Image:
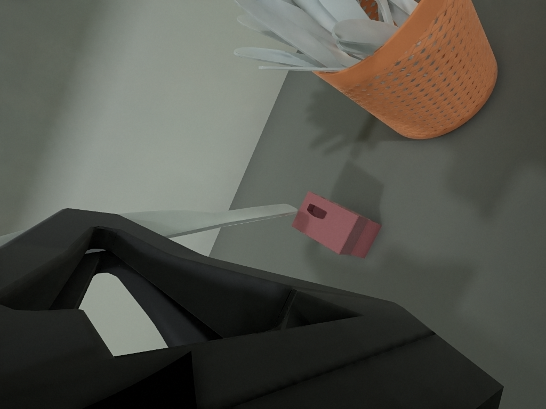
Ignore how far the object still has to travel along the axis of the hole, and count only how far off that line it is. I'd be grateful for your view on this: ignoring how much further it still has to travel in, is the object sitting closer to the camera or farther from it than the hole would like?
farther

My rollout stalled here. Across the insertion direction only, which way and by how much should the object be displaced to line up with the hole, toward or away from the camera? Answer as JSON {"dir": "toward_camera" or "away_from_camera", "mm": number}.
{"dir": "toward_camera", "mm": 5}

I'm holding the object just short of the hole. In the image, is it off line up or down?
down

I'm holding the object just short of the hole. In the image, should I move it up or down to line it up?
up

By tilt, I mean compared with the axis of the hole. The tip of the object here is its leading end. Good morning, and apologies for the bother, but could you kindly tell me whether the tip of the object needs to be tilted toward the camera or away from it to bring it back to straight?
Toward

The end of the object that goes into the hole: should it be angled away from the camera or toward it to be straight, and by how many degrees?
Toward the camera, 10°

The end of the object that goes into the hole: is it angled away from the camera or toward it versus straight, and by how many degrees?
Away from the camera, 10°

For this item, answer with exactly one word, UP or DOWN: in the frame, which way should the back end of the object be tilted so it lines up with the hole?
UP

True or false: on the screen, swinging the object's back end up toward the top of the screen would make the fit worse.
False

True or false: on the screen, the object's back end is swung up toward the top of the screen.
False
